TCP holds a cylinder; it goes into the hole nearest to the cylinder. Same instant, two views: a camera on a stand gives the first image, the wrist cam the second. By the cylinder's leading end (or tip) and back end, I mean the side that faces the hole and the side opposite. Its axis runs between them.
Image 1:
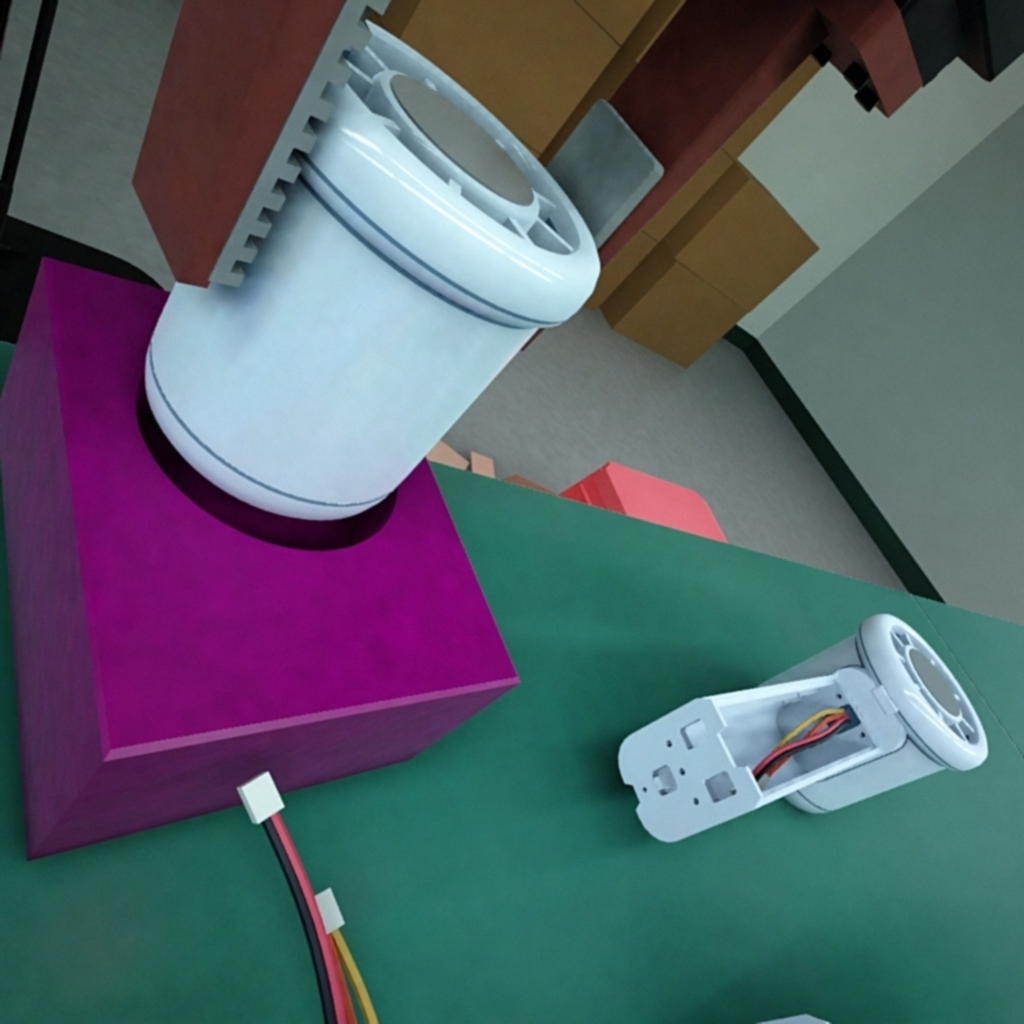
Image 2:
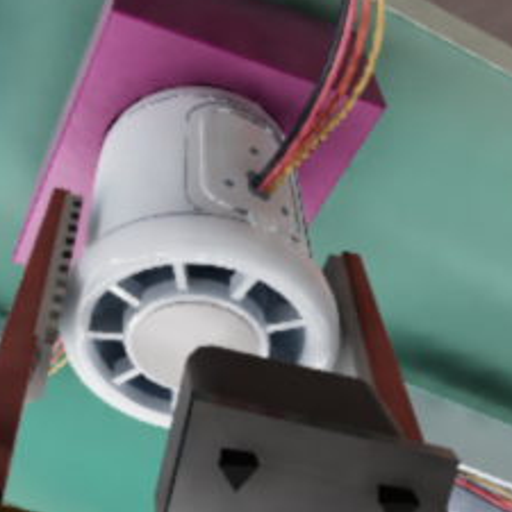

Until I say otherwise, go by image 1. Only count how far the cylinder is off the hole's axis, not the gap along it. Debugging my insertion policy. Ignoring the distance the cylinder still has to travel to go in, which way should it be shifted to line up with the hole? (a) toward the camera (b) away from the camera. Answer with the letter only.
a

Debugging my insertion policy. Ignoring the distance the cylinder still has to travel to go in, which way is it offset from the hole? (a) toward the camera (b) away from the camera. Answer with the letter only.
b

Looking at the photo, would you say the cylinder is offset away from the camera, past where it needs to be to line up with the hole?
Yes

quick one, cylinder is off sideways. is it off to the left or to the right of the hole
to the left
